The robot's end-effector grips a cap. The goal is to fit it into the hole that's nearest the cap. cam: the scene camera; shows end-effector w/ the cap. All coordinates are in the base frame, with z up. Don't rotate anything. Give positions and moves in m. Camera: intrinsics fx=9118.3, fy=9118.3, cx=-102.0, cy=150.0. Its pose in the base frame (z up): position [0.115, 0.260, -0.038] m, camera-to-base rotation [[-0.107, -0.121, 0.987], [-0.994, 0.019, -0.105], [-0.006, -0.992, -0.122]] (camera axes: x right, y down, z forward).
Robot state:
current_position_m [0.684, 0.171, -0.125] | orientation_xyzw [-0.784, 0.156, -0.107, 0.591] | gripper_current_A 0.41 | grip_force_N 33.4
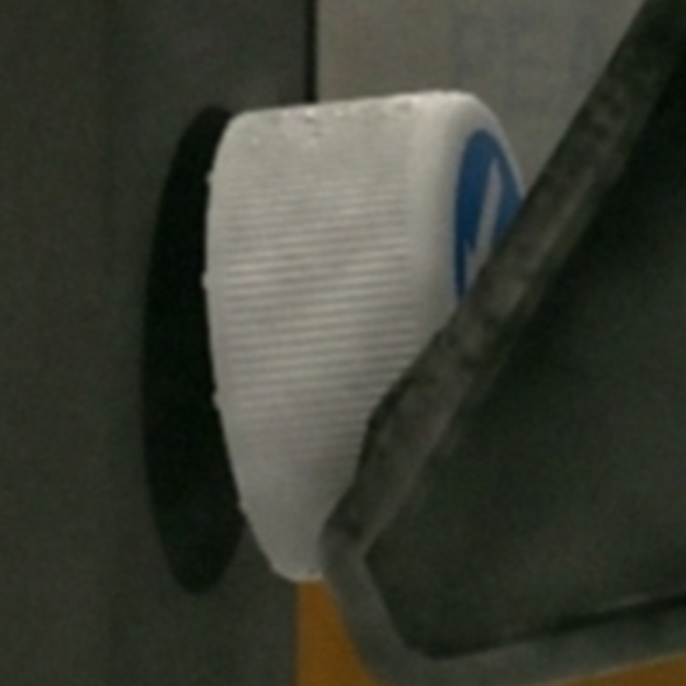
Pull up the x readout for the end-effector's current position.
0.684 m
